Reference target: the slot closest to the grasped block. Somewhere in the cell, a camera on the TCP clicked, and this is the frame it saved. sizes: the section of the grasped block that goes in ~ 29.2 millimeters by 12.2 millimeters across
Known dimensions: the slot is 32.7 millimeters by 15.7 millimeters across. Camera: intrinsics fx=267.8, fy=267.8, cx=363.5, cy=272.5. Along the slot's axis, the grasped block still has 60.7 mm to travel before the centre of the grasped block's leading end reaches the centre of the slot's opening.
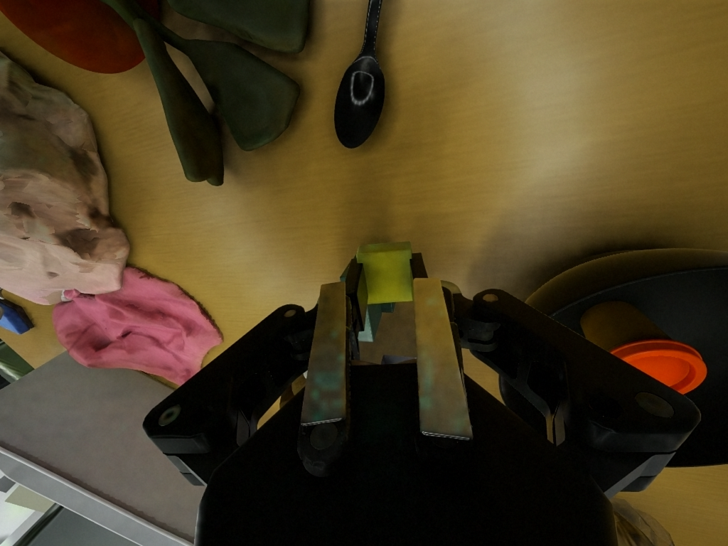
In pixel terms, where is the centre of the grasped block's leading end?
[389, 297]

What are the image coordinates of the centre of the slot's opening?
[403, 364]

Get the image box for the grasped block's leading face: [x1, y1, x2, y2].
[364, 290, 414, 305]

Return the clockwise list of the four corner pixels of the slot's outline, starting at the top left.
[383, 354], [428, 358], [426, 377], [378, 371]

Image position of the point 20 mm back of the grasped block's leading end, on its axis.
[385, 268]

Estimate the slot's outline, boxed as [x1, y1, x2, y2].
[378, 354, 428, 377]

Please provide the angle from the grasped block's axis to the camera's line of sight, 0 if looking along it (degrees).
56

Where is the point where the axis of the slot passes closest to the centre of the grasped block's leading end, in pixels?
[394, 294]

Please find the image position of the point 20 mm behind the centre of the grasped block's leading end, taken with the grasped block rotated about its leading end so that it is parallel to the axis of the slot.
[385, 268]

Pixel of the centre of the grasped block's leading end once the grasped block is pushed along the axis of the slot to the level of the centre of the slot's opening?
[399, 368]

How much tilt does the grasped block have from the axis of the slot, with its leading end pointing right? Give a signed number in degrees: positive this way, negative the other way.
-1

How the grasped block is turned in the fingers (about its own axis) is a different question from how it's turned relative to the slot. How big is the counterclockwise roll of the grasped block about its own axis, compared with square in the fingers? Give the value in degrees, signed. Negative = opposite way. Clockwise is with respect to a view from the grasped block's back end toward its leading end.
-1

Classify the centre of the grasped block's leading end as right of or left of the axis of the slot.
Left

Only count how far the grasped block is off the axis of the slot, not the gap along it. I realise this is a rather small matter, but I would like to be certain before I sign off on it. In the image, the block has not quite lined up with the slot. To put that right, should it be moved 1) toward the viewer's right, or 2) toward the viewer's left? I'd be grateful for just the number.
1

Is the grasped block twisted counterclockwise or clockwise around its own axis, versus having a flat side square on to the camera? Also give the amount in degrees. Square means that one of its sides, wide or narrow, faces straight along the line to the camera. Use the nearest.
4° clockwise

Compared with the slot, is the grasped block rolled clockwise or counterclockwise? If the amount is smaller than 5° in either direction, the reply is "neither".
Counterclockwise

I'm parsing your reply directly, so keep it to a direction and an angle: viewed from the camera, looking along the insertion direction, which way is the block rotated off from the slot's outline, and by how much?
counterclockwise 11°

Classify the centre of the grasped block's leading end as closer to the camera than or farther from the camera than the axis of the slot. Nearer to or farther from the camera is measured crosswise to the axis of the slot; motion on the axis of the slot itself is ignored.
Closer
